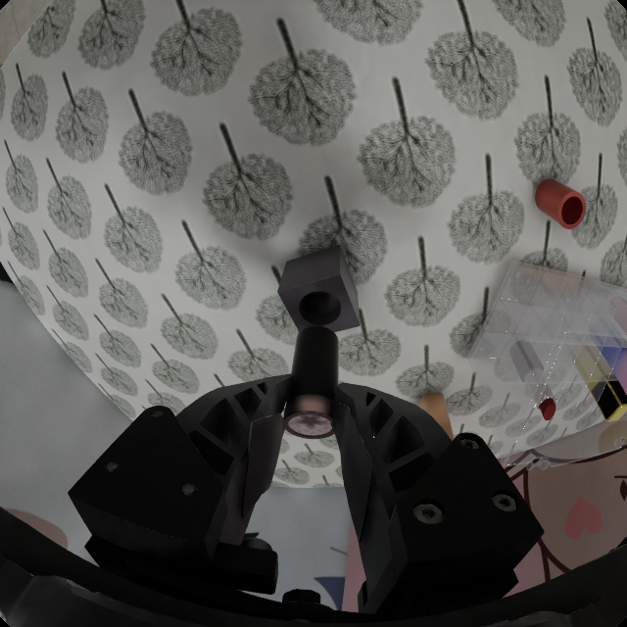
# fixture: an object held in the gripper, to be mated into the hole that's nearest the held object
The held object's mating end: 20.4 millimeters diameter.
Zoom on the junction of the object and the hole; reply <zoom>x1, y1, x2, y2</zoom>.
<zoom>240, 250, 440, 450</zoom>
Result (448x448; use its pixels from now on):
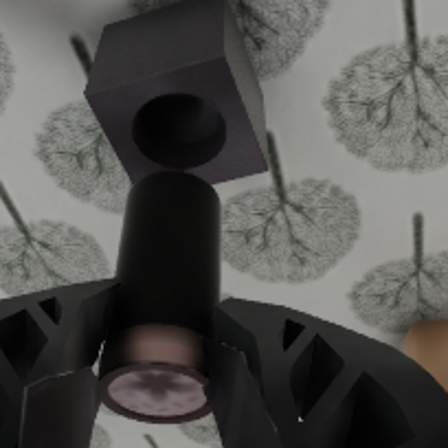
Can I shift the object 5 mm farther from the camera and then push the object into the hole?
No. That move goes the wrong way. Move the object 5 mm closer to the camera. Then slide it straight in.
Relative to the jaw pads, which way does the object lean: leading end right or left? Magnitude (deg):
0 deg
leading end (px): (173, 206)
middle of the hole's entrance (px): (179, 132)
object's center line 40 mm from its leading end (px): (160, 367)
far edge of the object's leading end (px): (170, 239)
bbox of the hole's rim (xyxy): [131, 93, 226, 168]
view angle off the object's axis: 44 deg
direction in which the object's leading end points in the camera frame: [0.06, -0.63, 0.78]
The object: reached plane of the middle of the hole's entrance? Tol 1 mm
no
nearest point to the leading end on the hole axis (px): (173, 190)
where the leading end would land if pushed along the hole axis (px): (178, 148)
